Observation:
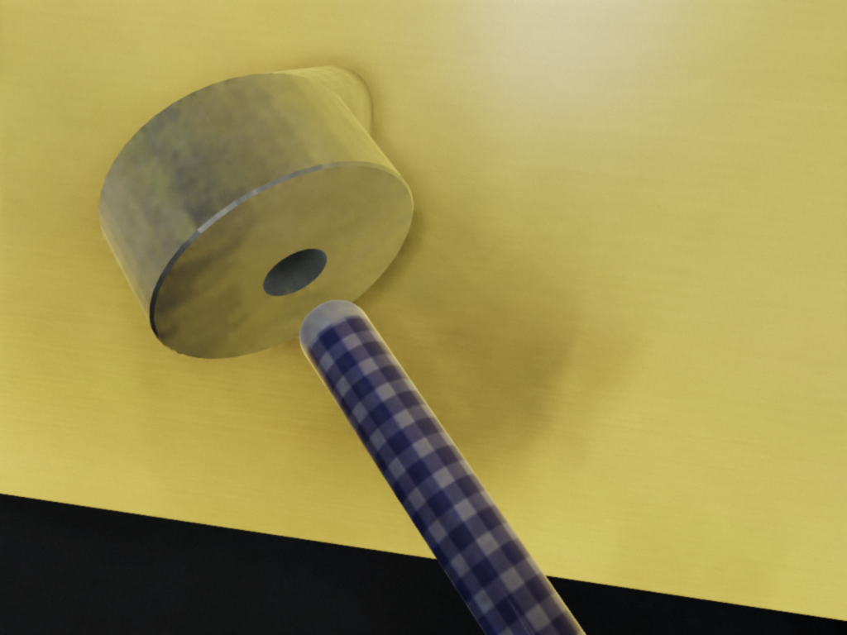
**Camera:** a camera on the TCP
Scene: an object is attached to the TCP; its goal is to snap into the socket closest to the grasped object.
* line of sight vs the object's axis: 56°
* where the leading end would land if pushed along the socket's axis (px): (291, 265)
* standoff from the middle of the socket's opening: 12.2 mm
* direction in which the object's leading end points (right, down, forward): [-0.53, -0.70, 0.48]
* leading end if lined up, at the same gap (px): (325, 318)
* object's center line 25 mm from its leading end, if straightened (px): (389, 417)

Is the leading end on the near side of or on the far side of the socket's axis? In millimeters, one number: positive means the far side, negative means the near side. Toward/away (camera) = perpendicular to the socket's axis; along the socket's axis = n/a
-3.6

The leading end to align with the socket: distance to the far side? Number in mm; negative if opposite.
+3.6

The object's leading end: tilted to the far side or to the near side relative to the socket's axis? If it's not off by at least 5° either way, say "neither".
far side

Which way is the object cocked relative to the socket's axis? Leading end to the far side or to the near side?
far side
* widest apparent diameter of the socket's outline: 71 px
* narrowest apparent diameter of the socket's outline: 35 px
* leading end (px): (321, 312)
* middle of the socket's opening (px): (295, 273)
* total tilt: 9°
